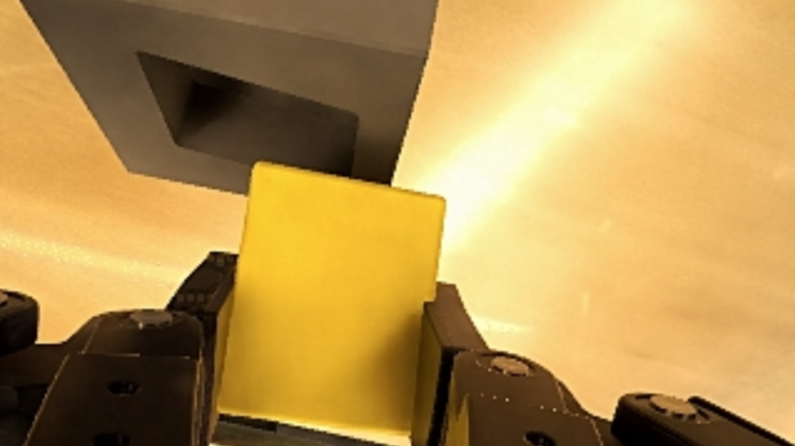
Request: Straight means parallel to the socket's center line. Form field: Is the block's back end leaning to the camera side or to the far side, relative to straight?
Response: The back end leans 9° to the far side.
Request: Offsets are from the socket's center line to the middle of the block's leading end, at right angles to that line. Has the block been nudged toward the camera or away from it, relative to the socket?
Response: Away from it
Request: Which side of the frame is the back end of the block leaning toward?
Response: Right
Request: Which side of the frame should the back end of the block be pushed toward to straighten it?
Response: Left
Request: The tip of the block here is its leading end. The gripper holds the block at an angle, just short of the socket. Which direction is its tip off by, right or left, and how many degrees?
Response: Left, 4 degrees
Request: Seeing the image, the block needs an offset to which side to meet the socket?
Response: The left
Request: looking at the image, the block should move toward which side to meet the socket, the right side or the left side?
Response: the left side
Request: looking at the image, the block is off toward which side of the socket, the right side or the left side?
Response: the right side
